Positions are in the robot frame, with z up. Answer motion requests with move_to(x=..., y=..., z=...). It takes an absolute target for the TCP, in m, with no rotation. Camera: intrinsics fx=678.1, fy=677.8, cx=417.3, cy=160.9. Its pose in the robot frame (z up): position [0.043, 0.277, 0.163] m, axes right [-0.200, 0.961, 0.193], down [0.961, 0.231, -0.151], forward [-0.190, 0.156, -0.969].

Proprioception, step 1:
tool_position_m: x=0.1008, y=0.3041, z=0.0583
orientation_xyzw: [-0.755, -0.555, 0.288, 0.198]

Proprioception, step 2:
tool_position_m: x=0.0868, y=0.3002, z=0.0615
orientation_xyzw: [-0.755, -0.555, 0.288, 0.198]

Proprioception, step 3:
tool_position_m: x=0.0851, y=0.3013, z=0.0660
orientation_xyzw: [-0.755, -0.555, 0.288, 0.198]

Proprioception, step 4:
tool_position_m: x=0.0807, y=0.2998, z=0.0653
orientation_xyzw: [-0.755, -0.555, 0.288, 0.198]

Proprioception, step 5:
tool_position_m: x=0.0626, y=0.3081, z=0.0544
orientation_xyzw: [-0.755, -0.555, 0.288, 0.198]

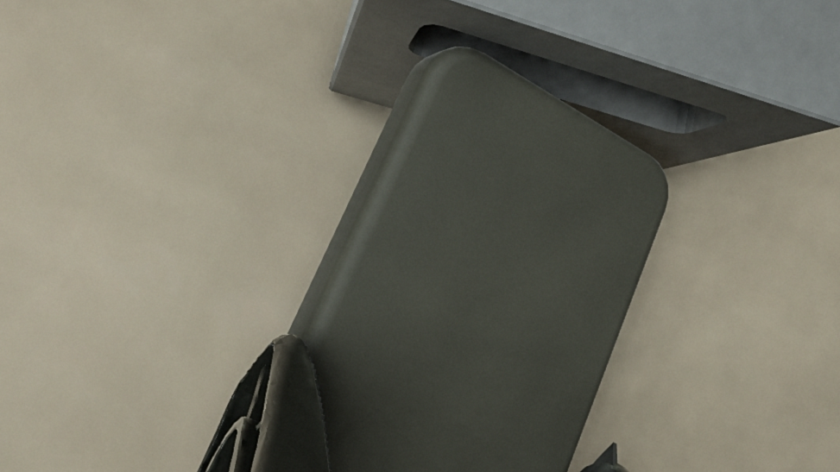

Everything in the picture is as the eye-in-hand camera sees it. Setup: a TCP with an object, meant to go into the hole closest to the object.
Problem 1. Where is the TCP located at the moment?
x=0.0626, y=0.3081, z=0.0544
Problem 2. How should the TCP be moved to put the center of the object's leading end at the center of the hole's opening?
move_to(x=0.0587, y=0.3082, z=0.0568)
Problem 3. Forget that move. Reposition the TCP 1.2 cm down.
move_to(x=0.0626, y=0.3081, z=0.0424)
